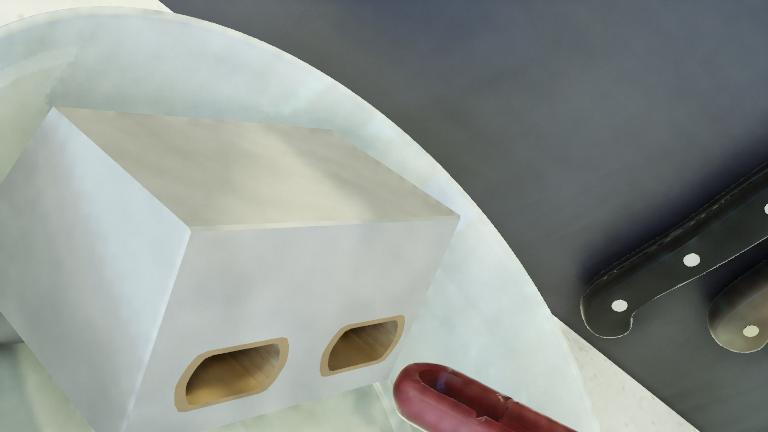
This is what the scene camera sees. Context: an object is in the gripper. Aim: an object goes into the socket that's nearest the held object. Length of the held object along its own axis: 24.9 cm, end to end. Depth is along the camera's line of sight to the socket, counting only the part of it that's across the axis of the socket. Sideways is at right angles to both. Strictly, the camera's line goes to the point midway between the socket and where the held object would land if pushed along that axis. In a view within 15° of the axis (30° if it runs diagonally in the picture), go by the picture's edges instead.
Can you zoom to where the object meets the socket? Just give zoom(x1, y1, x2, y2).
zoom(220, 142, 510, 432)
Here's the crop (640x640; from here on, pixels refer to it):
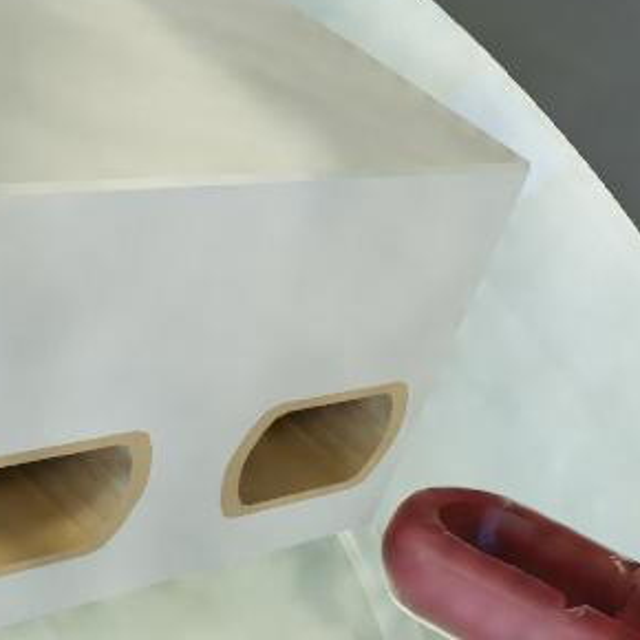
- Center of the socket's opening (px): (317, 448)
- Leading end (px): (397, 519)
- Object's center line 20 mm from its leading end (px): (566, 610)
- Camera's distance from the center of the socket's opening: 19.4 cm
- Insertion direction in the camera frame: [-0.68, -0.49, 0.54]
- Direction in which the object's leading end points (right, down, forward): [-0.79, -0.33, 0.51]
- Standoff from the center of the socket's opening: 12 mm
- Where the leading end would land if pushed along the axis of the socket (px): (315, 449)
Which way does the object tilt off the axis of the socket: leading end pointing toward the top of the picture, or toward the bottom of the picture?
Down
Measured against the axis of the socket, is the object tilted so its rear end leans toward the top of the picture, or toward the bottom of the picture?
Up
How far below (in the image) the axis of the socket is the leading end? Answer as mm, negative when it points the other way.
0
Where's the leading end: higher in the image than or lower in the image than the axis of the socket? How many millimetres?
0 mm
